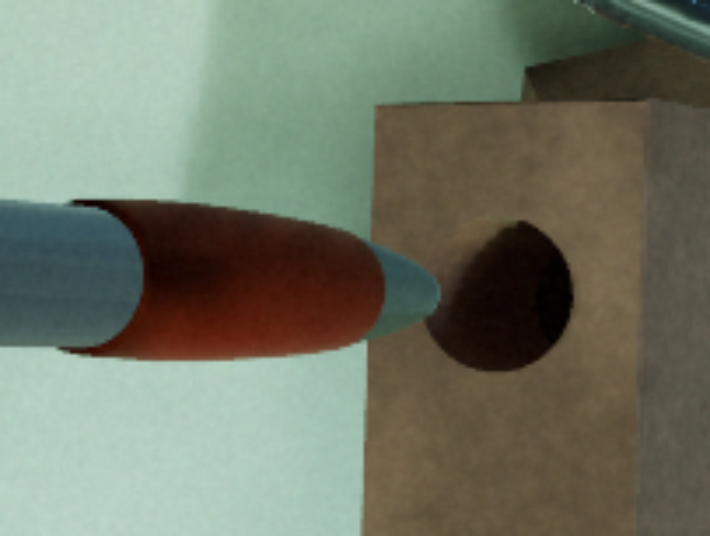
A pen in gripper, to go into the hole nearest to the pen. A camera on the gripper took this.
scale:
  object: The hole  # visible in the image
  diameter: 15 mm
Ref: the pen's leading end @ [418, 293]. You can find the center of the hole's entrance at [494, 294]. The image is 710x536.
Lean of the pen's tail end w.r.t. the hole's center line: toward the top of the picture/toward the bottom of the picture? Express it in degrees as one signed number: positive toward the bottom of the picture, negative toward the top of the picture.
0
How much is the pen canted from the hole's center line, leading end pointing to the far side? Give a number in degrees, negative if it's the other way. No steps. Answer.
0
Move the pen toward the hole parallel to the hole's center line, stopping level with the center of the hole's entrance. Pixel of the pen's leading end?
[545, 300]
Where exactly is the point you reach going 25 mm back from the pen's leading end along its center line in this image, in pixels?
[283, 287]
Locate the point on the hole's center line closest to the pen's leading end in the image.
[364, 286]
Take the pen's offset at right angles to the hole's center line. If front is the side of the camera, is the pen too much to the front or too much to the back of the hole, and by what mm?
Too much to the front, 4.9 mm.
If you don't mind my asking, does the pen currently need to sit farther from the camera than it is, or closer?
farther
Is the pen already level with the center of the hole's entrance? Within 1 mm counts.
no
